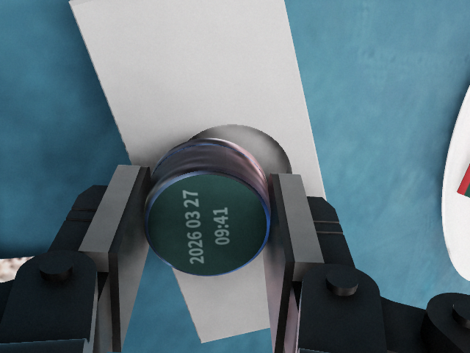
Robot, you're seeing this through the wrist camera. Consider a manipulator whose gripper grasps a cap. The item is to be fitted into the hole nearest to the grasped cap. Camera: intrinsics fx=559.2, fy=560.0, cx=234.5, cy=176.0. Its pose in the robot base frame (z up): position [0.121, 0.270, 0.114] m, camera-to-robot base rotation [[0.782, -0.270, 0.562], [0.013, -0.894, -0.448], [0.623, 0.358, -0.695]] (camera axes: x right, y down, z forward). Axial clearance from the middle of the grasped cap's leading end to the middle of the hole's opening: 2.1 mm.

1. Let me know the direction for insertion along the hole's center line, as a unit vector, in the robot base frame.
[0.59, 0.01, -0.81]

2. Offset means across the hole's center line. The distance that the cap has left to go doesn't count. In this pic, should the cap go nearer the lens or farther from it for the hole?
Nearer

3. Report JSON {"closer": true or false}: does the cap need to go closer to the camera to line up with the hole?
{"closer": true}

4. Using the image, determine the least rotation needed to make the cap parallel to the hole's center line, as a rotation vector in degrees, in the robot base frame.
[0, 1, 0]

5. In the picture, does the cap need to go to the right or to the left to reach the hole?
It needs to go to the right.

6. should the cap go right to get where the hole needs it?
yes

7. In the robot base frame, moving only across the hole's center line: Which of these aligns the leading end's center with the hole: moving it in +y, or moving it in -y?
+y

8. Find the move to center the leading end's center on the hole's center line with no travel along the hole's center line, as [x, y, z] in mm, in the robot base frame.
[4.5, 1.6, 3.3]
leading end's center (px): (208, 191)
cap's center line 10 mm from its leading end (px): (207, 213)
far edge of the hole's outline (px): (232, 233)
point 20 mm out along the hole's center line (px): (234, 225)
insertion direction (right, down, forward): [-0.04, -0.46, 0.89]
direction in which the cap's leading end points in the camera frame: [-0.03, -0.47, 0.88]
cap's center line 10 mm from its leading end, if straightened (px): (208, 213)
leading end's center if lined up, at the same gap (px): (231, 185)
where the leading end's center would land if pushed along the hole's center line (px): (208, 187)
